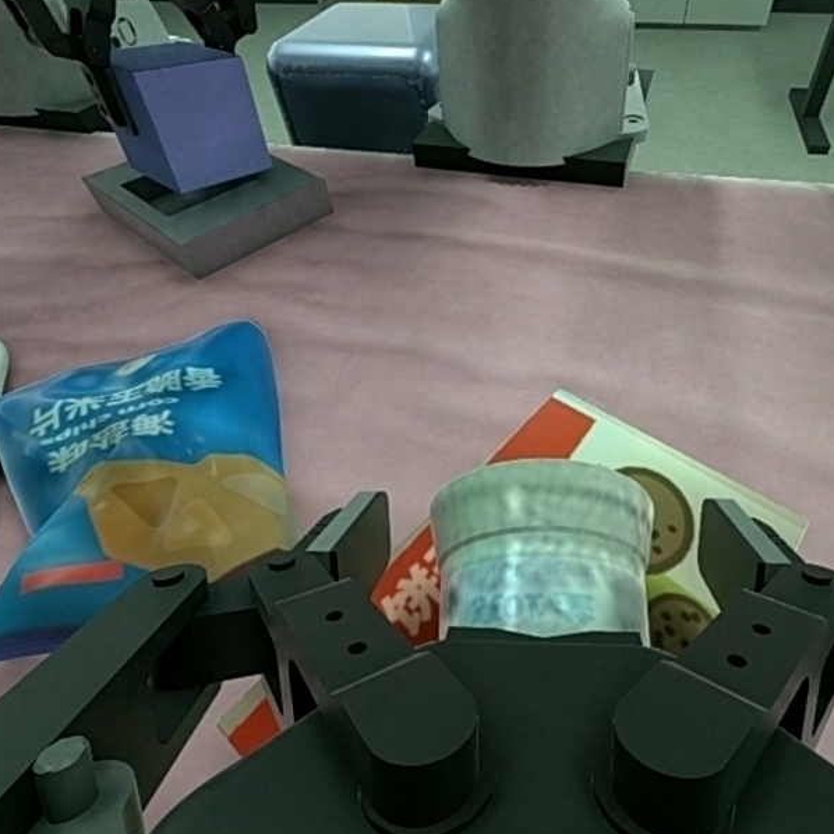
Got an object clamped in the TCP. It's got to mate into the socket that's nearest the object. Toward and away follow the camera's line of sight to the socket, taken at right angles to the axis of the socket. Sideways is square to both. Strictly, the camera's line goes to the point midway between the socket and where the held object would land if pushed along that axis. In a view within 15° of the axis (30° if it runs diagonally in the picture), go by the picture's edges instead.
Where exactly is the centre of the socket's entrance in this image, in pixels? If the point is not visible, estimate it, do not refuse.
[189, 181]
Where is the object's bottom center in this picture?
[202, 168]
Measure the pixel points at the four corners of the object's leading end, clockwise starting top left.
[130, 168], [221, 146], [274, 168], [180, 195]
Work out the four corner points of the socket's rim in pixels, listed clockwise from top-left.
[119, 185], [207, 151], [260, 177], [168, 217]
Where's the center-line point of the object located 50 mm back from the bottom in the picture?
[173, 87]
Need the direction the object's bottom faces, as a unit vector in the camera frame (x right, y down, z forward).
[-0.02, 0.73, 0.69]
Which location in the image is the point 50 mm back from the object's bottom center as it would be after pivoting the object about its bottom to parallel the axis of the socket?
[165, 89]
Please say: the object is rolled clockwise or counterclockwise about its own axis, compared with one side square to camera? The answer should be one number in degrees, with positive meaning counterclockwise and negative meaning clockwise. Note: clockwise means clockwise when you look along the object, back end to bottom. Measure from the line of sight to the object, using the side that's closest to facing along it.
22
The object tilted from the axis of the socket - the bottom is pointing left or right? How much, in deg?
Left, 6 deg
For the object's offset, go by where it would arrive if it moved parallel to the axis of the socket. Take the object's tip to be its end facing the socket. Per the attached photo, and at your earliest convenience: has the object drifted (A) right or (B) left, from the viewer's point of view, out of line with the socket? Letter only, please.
A
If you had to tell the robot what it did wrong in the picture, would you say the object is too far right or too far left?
I'd say it's too far right.
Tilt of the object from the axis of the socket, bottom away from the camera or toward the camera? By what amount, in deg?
Toward, 4 deg
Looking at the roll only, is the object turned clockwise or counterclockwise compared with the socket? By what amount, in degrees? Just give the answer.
Counterclockwise, 1 deg
